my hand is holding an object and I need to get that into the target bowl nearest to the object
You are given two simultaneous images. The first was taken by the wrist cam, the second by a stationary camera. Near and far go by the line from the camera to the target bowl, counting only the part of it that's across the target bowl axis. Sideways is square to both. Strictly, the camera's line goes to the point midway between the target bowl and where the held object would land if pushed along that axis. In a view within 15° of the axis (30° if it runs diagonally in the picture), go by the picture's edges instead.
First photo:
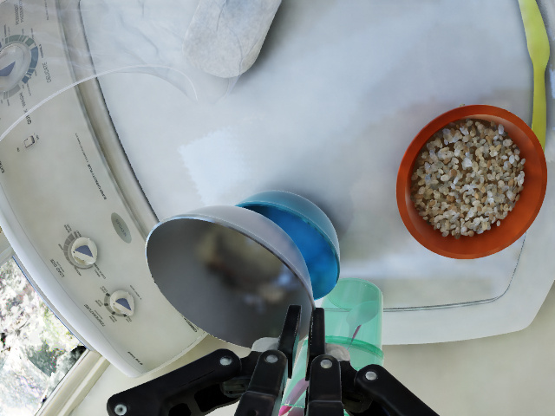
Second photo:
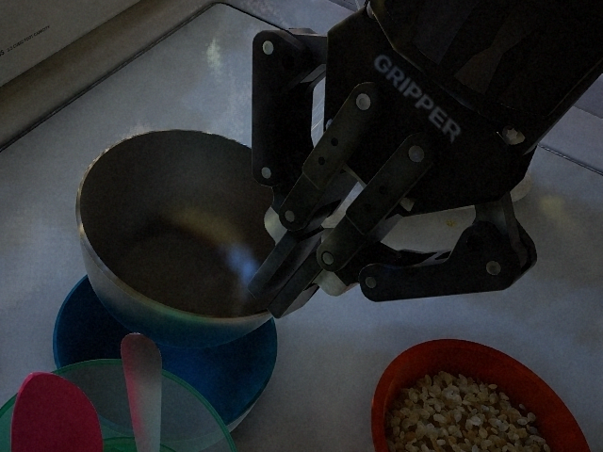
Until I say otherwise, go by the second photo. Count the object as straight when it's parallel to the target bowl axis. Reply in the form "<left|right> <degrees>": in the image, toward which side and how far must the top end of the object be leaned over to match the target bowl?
left 6
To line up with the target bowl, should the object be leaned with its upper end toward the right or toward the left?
Its upper end should be leaned toward the left.
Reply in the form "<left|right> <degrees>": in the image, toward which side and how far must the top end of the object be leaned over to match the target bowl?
left 6
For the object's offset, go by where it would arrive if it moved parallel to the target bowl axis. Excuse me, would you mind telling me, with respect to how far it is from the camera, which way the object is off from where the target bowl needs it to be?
Too far from the camera
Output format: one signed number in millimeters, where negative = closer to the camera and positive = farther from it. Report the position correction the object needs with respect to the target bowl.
-21.7
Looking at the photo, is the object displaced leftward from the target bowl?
No
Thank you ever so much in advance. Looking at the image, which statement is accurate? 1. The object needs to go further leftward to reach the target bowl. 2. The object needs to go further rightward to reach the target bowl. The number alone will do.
1
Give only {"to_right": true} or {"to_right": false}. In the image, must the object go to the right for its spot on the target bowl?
{"to_right": false}
